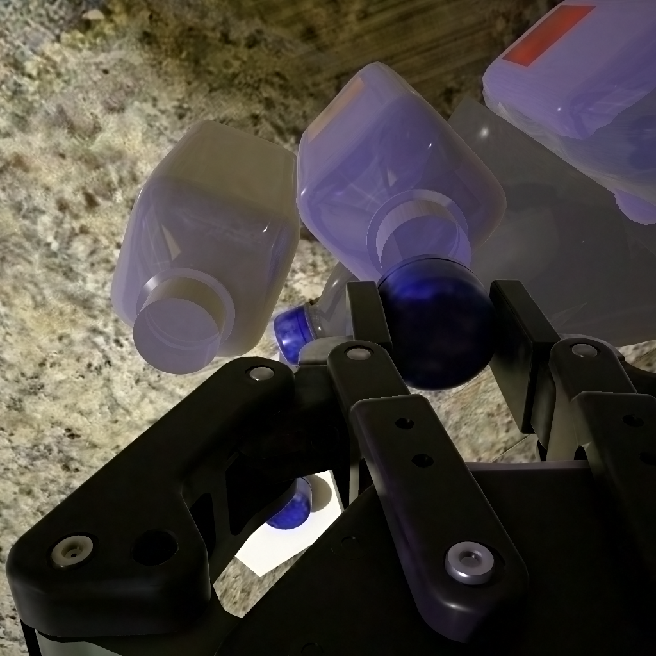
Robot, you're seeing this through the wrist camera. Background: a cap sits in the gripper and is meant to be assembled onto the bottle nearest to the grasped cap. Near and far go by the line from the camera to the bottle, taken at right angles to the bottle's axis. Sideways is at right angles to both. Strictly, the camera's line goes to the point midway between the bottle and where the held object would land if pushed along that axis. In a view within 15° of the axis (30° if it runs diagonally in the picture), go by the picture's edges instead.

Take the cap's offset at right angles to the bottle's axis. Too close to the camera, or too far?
Too far.
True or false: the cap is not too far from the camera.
False
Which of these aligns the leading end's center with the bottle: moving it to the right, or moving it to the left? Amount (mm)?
right, 5.1 mm
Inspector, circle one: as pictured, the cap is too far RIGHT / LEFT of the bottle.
Left
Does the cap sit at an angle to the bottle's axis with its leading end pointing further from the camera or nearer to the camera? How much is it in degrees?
further, 1 degree
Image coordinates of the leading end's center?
(426, 309)
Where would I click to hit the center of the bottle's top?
(426, 259)
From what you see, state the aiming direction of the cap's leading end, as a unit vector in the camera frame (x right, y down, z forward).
[-0.02, -0.43, 0.90]
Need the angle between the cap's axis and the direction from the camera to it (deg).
26 degrees
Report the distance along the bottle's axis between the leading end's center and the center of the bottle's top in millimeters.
22.1 mm
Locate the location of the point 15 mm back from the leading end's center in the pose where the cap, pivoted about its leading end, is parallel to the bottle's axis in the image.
(436, 335)
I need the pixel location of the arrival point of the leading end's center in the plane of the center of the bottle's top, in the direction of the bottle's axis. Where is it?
(414, 277)
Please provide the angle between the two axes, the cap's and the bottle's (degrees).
1 degree
